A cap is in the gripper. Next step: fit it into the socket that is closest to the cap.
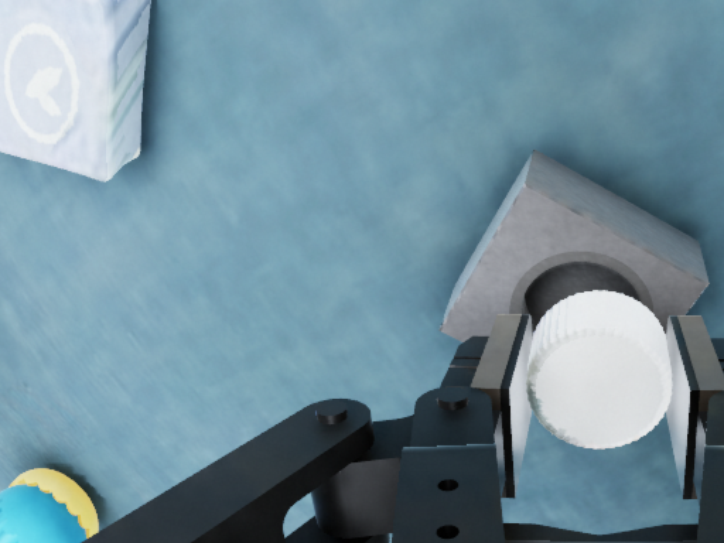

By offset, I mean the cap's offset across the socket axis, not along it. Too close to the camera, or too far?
Too close.

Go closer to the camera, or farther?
Farther.

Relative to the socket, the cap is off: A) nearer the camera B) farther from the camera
A

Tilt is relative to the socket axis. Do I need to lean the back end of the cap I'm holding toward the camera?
No.

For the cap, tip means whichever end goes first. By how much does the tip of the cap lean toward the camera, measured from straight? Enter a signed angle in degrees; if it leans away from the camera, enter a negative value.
-7°

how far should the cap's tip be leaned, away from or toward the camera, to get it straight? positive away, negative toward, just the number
-7°

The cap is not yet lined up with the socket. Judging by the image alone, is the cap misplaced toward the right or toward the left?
Toward the right

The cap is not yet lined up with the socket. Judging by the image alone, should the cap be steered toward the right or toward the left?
Toward the left
